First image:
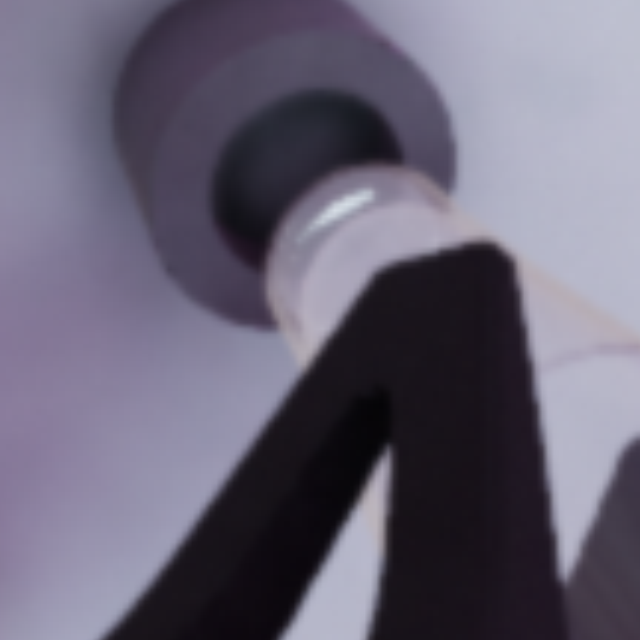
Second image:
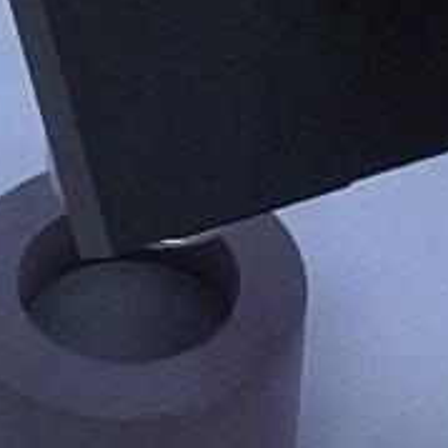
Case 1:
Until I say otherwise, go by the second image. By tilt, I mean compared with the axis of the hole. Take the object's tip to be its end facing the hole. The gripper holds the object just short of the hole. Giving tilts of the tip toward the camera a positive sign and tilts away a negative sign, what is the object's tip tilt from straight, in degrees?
+2°

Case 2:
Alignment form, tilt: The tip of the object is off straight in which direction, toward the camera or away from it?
The tip is off straight by 2° toward the camera.

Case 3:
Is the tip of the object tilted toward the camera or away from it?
toward

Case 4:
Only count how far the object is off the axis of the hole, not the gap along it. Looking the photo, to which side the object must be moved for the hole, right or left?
Left

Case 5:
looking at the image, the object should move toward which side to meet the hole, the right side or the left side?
the left side

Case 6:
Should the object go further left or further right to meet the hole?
left

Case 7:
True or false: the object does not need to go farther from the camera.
True

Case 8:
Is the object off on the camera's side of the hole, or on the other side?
the other side
